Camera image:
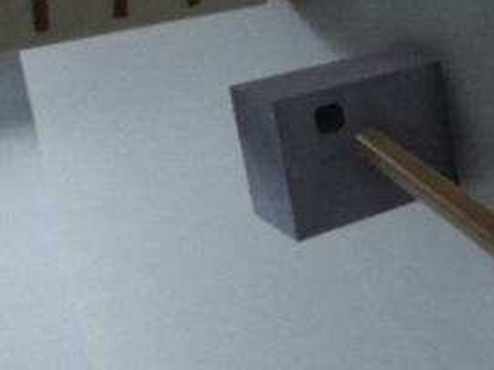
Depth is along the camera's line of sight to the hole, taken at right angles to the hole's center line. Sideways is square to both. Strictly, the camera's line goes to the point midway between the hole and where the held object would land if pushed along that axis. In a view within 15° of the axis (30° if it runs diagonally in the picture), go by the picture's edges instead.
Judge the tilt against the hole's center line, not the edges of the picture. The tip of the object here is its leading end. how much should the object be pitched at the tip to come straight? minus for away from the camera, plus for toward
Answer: +2.1°

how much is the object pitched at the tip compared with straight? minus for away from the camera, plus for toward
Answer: -2.1°

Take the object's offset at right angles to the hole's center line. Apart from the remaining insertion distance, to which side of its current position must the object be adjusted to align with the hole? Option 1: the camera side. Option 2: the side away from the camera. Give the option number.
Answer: 1

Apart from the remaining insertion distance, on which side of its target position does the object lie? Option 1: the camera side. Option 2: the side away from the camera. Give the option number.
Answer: 2

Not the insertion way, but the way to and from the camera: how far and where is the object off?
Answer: 6.1 mm too far from the camera

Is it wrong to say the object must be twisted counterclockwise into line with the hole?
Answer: Yes

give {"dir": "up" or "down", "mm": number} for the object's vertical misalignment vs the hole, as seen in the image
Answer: {"dir": "down", "mm": 2.0}

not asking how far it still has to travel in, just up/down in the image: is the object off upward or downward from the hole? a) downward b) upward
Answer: a

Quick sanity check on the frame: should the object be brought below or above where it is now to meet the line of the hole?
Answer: Above

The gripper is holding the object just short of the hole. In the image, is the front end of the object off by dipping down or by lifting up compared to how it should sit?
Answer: up

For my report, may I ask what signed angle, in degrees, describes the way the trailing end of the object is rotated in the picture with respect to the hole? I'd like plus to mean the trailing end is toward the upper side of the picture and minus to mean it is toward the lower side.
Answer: -6.6°
